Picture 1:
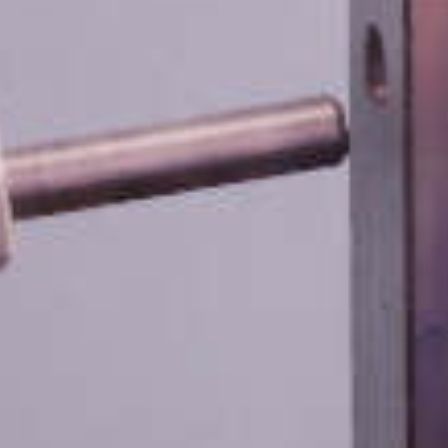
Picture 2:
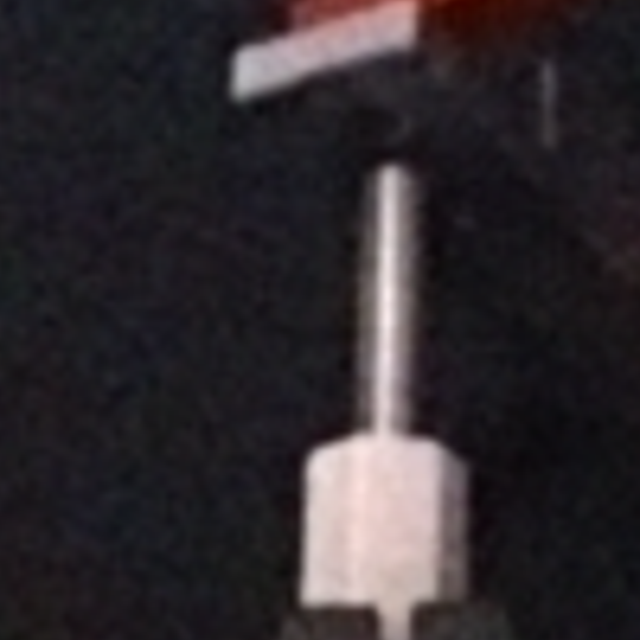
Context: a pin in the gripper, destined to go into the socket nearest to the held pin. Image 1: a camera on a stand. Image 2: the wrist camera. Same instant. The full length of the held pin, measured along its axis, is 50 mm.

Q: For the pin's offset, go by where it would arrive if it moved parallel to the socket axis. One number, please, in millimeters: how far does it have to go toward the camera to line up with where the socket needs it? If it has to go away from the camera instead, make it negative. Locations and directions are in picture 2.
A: +4.1 mm
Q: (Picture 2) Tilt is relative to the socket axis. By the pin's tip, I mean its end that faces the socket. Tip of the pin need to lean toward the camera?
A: No
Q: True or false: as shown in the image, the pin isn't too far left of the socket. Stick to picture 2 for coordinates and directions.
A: True
